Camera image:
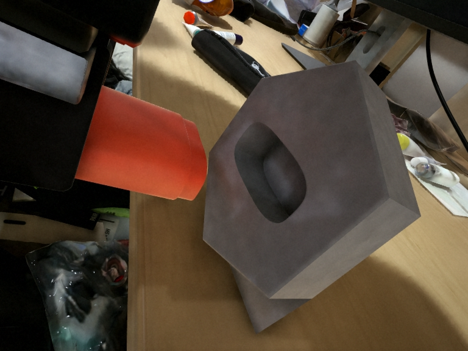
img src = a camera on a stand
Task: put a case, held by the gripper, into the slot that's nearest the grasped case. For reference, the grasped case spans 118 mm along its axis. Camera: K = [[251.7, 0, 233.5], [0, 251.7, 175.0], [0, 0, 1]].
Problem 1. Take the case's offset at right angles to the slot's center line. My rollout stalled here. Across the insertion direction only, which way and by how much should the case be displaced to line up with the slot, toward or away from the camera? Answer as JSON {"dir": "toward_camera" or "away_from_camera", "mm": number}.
{"dir": "toward_camera", "mm": 23.6}
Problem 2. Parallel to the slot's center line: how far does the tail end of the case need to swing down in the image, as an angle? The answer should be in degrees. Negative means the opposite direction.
-4
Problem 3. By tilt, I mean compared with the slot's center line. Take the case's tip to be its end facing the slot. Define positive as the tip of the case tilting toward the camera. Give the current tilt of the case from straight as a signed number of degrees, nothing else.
5
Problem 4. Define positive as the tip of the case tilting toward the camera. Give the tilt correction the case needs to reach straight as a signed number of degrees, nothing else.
-5
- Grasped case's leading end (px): (191, 157)
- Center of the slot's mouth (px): (263, 166)
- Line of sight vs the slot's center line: 49°
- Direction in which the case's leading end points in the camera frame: [0.83, 0.24, 0.50]
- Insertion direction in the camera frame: [0.76, 0.29, 0.58]
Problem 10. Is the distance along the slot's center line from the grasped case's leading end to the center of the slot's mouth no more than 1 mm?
No
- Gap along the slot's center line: 15.5 mm
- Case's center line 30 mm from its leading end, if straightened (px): (109, 126)
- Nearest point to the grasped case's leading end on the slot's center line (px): (229, 150)
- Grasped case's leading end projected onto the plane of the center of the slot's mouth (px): (222, 169)
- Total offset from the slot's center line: 24.6 mm
